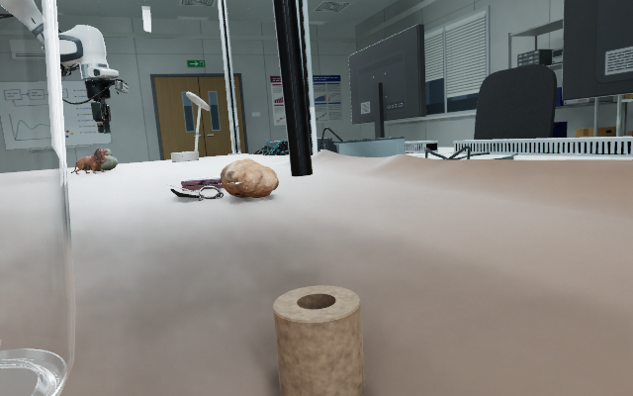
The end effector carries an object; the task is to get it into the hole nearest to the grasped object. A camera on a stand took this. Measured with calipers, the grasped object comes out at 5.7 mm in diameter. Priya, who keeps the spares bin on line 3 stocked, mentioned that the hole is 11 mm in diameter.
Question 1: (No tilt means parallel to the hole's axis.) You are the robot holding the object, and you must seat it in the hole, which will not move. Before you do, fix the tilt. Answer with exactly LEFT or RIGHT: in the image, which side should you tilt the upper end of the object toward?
RIGHT
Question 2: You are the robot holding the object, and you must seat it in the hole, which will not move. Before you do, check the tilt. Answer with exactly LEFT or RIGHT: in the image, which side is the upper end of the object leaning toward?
LEFT
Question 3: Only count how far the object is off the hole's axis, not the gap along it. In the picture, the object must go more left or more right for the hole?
More right
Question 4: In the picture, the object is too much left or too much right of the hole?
Too much left
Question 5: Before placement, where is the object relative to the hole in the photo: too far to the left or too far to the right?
It's too far to the left.
